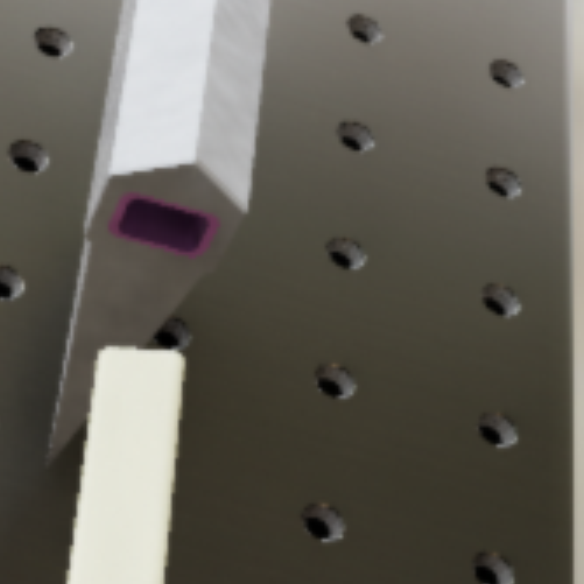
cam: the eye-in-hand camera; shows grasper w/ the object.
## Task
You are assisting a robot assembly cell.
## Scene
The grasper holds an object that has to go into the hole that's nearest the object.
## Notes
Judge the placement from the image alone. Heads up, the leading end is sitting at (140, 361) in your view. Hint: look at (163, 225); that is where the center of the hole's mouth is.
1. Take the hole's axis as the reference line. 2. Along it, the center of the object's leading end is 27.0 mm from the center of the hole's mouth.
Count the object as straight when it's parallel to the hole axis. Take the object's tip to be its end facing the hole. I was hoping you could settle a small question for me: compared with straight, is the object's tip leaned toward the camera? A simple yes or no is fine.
No
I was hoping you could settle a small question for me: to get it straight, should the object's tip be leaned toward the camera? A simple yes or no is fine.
Yes
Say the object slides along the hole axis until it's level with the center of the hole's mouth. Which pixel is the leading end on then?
(169, 158)
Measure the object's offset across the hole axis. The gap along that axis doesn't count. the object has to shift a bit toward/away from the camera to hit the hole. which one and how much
away, 9 mm
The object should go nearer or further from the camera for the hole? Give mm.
Further, 9 mm.
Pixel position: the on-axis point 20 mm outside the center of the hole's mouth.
(143, 368)
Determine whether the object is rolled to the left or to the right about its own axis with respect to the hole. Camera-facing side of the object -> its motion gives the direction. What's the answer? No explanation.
left
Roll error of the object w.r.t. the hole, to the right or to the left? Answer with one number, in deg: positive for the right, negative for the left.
-15
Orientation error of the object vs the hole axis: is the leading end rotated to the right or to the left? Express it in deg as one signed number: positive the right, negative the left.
-1
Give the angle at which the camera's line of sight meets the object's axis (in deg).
43°
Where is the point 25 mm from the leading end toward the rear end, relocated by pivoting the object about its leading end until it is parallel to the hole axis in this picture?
(110, 578)
